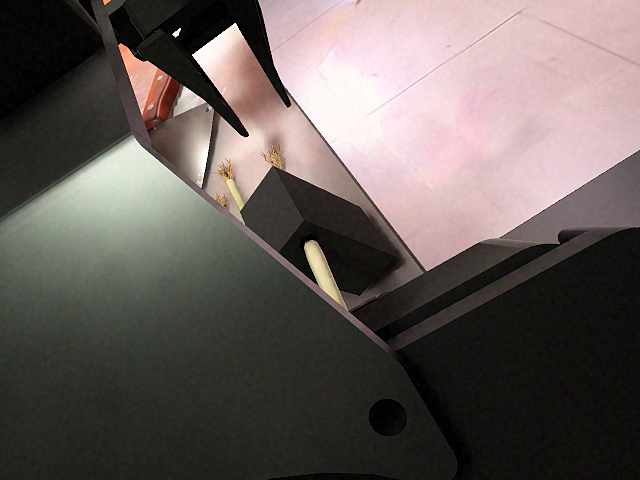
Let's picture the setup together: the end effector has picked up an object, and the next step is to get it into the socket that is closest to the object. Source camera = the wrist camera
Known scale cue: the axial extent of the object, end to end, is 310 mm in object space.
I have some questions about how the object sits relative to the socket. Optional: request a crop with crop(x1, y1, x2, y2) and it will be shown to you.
crop(260, 200, 360, 300)
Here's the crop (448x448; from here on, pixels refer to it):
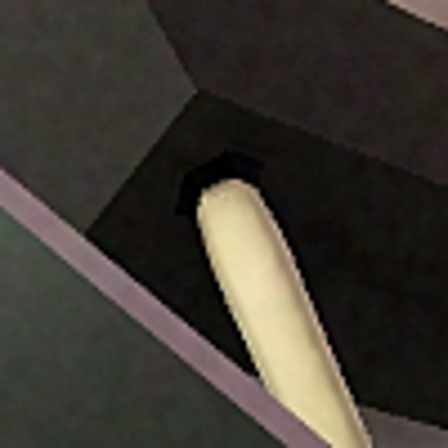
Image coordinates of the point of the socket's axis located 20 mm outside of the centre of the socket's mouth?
(298, 331)
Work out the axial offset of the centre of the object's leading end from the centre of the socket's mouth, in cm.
0.2 cm
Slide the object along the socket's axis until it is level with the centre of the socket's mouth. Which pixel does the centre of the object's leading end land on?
(212, 175)
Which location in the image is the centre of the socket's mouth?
(219, 187)
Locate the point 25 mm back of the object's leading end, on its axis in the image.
(306, 386)
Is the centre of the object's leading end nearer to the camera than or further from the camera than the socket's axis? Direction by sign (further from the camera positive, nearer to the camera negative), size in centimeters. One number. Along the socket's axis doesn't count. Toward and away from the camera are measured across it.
-0.2
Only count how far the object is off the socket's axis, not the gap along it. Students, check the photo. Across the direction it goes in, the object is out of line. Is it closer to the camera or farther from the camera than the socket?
Closer
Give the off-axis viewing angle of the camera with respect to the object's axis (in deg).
47 deg
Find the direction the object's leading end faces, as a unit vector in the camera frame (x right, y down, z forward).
[-0.31, -0.67, 0.68]
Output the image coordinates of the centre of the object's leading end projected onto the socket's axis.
(228, 204)
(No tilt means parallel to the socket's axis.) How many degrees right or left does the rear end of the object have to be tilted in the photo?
4° right.
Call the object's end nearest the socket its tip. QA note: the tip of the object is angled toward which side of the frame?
Right
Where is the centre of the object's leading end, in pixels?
(221, 192)
